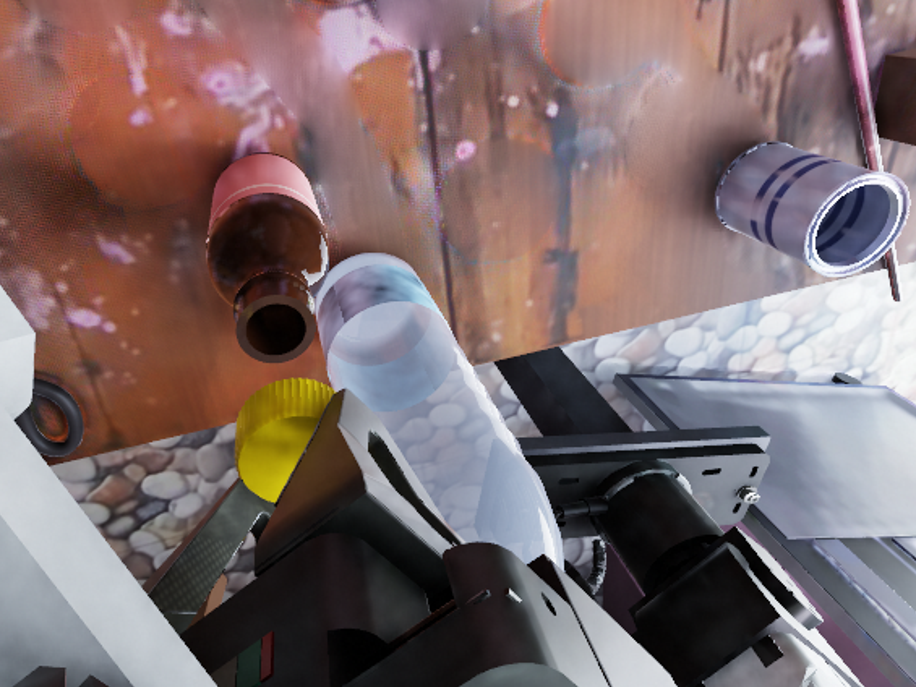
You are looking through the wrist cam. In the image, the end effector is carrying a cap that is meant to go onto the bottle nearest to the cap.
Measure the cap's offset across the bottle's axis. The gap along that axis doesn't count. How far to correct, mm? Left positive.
2.2 mm

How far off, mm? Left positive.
-2.2 mm

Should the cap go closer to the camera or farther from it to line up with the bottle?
Closer

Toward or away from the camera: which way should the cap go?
Toward the camera

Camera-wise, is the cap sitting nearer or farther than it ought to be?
farther
